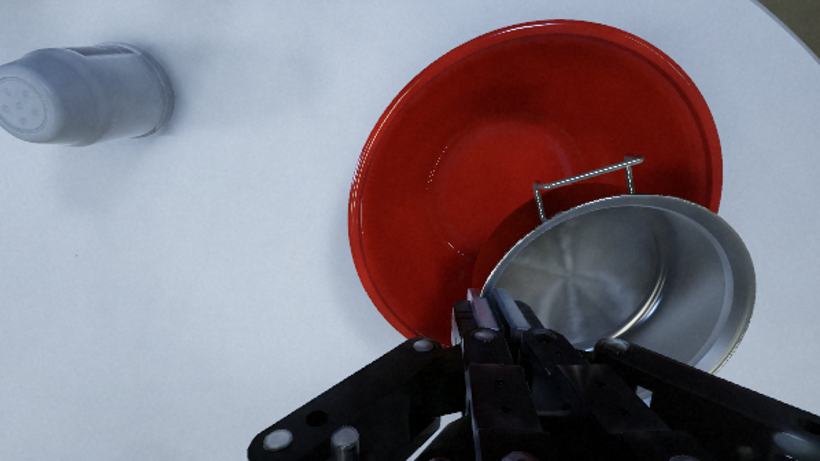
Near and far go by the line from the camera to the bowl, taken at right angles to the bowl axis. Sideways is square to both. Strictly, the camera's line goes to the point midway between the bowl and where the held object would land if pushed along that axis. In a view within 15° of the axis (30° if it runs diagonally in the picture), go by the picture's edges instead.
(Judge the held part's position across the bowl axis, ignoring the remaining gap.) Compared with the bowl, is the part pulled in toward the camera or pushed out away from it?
Pushed out
